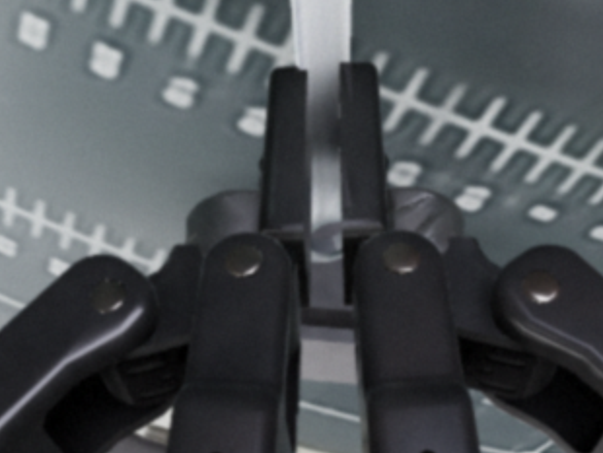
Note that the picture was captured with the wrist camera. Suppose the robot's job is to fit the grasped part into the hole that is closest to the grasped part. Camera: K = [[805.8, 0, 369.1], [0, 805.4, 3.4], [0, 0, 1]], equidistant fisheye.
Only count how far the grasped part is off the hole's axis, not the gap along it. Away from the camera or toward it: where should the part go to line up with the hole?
Toward it

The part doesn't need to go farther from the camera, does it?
No, it doesn't.

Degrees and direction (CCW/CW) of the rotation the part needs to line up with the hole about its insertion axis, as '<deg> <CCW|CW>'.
21 CW

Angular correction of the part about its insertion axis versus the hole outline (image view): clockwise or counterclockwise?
clockwise

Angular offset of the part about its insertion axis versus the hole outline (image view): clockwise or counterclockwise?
counterclockwise

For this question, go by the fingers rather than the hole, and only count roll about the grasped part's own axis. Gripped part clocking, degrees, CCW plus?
+14°

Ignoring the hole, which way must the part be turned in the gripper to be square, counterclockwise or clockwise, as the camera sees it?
It must be turned clockwise in the gripper.

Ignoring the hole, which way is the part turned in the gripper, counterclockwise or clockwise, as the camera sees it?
It's turned counterclockwise in the gripper.

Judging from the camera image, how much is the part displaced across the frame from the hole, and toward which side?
1 mm toward the right
